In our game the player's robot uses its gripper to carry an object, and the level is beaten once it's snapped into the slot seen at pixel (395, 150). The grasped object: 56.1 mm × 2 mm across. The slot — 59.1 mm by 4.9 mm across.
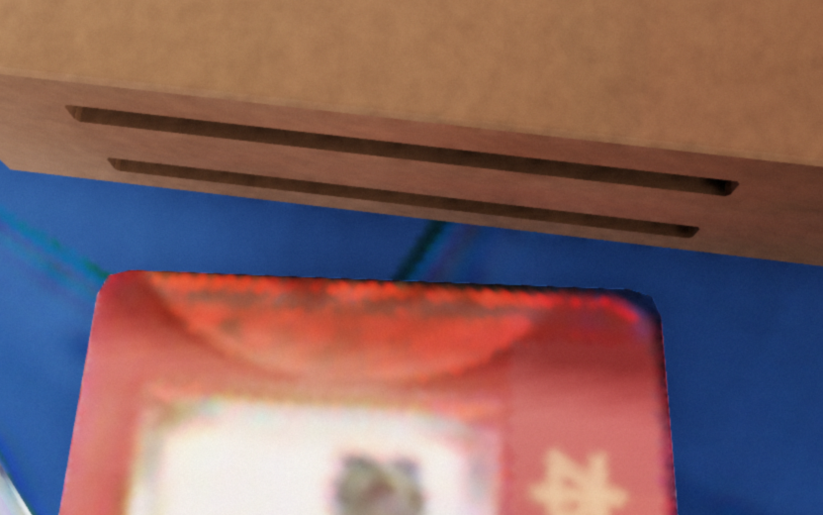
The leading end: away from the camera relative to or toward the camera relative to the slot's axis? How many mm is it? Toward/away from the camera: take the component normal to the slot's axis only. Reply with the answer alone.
20.3 mm away
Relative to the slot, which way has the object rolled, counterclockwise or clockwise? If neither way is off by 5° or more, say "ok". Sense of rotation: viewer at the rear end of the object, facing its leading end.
ok
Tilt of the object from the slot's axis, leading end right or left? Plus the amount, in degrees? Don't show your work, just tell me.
4° left
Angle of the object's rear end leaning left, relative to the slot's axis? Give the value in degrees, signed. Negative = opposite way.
-4
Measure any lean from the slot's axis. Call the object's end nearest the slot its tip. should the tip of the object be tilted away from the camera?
no
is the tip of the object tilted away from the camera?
yes
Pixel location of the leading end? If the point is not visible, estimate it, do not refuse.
(377, 282)
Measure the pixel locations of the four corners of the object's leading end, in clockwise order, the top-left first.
(108, 267), (651, 288), (648, 297), (112, 276)
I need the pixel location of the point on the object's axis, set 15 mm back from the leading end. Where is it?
(371, 425)
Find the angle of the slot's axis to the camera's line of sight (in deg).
74
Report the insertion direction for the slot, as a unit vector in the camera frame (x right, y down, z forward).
[0.13, -0.95, 0.30]
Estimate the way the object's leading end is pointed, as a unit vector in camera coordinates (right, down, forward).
[0.05, -0.83, 0.55]
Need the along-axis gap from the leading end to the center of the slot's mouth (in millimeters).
8.1
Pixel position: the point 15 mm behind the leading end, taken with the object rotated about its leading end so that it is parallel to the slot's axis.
(358, 433)
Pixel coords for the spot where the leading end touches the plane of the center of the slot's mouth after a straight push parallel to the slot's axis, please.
(387, 205)
